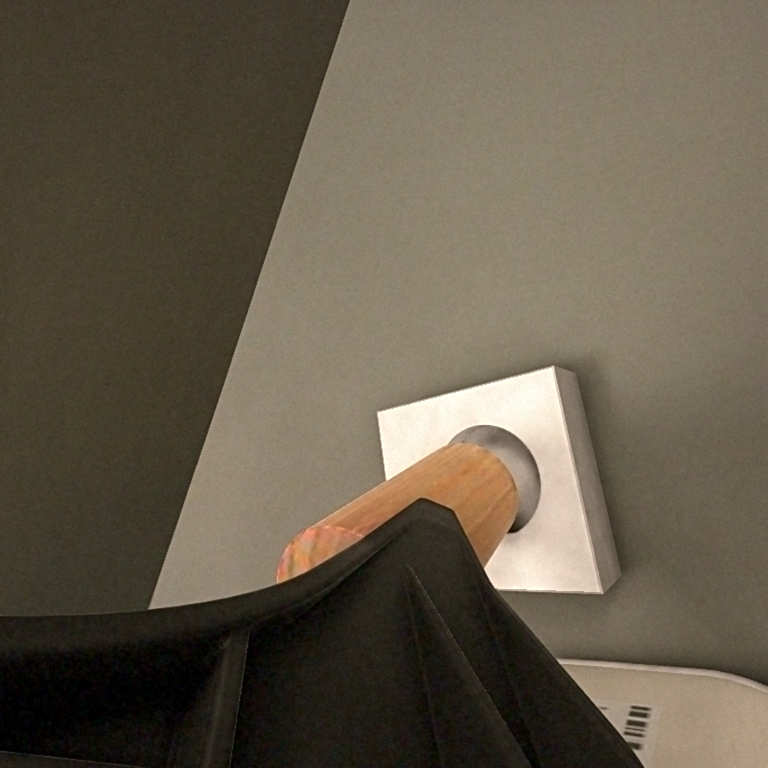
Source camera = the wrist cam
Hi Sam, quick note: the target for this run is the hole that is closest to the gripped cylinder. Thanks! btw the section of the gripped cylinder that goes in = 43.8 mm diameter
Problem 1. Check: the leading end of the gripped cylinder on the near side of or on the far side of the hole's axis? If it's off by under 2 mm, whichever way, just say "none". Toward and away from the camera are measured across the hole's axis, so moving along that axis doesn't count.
far side
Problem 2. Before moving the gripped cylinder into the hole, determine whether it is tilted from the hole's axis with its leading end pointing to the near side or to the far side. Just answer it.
far side
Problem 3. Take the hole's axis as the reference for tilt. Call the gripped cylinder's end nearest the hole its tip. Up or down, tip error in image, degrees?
Up 13.5°
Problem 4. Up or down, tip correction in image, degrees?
Down 13.5°
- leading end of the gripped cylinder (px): (466, 493)
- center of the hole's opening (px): (485, 480)
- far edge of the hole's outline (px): (439, 489)
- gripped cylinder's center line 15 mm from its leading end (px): (453, 505)
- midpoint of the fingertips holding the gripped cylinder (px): (387, 555)
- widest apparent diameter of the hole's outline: 115 px
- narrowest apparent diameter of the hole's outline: 101 px
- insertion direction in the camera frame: [0.63, 0.08, 0.78]
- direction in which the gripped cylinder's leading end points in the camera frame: [0.48, -0.11, 0.87]
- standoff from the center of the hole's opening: 9.4 mm
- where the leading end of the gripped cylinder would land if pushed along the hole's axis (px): (476, 491)
